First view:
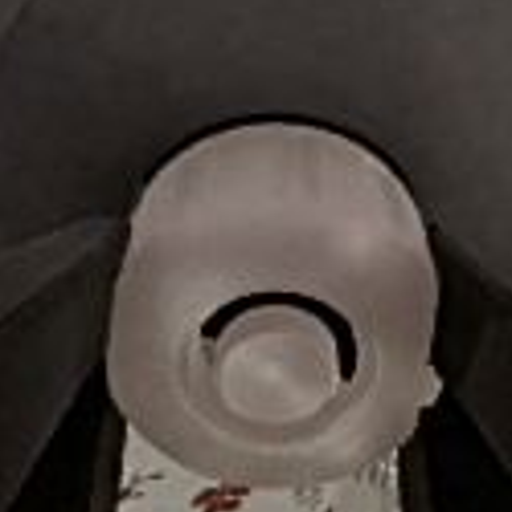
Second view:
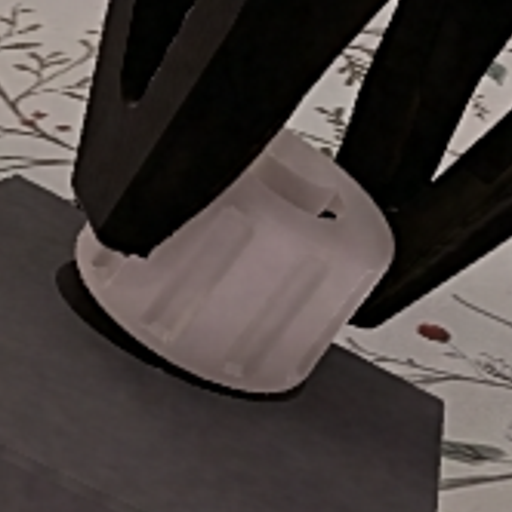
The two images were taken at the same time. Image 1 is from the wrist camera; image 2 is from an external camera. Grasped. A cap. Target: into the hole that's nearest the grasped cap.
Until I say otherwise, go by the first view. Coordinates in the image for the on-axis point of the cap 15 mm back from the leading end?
(276, 340)
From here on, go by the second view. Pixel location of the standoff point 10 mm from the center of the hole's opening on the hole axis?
(228, 254)
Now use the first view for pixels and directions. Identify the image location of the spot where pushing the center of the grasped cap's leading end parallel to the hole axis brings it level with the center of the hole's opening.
(275, 242)
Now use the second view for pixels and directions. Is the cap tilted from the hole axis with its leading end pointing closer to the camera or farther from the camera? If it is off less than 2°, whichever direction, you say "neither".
Farther
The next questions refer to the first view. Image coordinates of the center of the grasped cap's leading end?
(275, 261)
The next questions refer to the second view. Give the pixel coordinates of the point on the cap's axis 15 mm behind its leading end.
(272, 204)
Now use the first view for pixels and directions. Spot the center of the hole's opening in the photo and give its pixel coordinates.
(274, 241)
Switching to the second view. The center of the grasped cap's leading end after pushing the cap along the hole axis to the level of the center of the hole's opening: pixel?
(185, 328)
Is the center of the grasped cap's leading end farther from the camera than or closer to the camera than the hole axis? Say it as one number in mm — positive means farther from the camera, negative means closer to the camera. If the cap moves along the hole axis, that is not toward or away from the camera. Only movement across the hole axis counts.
0.1
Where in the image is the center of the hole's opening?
(186, 328)
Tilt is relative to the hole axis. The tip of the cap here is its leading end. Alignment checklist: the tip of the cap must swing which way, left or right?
right
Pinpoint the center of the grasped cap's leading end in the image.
(199, 304)
